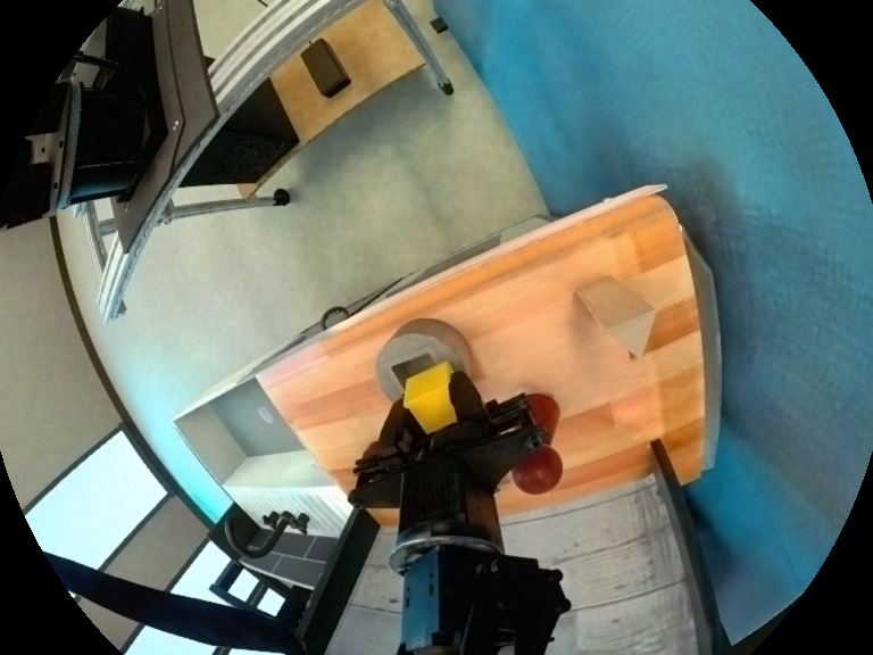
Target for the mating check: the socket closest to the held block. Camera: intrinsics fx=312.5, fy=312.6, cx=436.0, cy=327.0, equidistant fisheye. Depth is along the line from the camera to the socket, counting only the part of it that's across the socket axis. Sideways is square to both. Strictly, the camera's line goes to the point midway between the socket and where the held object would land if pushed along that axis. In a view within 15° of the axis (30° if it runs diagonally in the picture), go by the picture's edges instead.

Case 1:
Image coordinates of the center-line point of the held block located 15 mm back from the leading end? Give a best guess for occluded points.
(437, 400)

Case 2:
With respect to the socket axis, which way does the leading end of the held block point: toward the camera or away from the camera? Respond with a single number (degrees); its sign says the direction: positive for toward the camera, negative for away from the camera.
-6

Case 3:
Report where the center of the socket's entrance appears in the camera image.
(419, 378)

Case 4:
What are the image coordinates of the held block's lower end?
(437, 387)

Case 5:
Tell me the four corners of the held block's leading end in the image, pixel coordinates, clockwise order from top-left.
(405, 378), (447, 359), (467, 394), (427, 411)

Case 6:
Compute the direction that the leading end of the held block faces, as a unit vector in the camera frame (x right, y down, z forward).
[-0.01, -0.36, 0.93]

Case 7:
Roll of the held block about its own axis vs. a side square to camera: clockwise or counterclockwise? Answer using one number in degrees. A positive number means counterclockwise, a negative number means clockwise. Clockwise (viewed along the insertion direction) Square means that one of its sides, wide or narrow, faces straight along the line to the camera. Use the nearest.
26

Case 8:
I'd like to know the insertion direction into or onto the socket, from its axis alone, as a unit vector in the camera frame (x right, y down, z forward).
[0.22, -0.37, 0.90]

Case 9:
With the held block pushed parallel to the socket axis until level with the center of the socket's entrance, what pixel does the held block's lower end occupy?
(438, 383)

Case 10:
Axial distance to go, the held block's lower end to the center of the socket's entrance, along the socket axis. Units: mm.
5.0 mm

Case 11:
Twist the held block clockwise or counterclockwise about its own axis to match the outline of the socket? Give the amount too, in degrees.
0 degrees

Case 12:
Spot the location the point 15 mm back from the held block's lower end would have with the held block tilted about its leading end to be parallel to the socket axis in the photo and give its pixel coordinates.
(431, 400)

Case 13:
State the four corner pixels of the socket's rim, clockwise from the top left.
(390, 366), (428, 352), (449, 390), (411, 402)
